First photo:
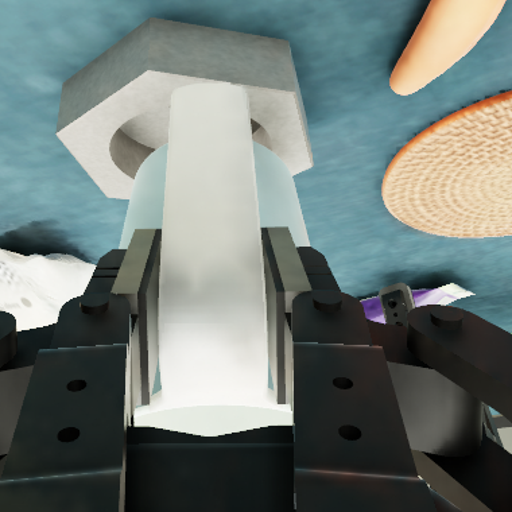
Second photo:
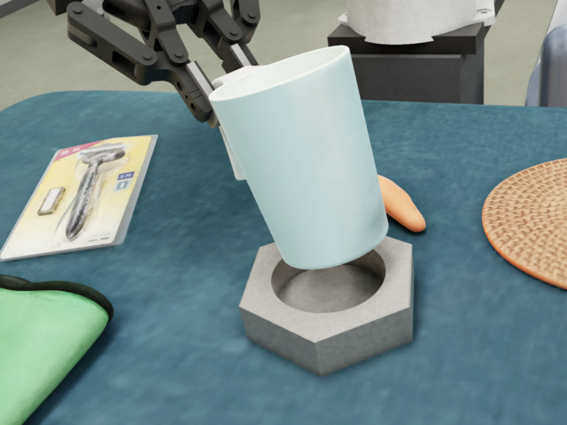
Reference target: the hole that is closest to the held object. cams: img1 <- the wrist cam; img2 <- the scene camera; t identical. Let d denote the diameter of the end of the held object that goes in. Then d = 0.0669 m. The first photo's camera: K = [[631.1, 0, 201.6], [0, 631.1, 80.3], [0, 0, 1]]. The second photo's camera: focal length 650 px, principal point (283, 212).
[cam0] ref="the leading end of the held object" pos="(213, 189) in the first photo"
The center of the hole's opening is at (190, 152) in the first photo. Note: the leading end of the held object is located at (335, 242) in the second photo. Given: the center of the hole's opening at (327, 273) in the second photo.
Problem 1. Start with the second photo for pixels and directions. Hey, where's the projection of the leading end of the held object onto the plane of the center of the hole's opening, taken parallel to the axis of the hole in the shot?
(339, 266)
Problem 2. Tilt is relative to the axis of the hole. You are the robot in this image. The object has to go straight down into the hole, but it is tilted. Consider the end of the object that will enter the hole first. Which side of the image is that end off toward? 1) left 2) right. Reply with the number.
2
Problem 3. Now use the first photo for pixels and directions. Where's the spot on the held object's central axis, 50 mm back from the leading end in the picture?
(214, 298)
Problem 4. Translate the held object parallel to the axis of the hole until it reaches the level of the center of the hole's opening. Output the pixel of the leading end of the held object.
(211, 151)
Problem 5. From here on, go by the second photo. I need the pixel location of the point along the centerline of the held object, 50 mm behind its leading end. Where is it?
(309, 164)
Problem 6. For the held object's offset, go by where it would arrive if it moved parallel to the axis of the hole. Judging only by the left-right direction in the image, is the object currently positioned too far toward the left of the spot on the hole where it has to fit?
No
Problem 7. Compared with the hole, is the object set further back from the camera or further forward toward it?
Further back
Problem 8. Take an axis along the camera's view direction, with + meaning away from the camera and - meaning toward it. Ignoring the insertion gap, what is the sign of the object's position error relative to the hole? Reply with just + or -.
+
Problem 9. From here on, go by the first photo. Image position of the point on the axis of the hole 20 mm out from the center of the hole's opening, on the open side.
(191, 194)
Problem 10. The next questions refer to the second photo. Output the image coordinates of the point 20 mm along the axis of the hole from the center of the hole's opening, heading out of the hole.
(323, 246)
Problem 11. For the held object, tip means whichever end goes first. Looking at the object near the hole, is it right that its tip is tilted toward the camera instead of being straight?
Yes
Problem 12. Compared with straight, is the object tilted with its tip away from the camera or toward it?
It's tilted with its tip toward the camera.
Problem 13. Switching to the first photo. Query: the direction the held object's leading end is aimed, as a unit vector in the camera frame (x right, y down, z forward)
[0.01, -0.60, 0.80]
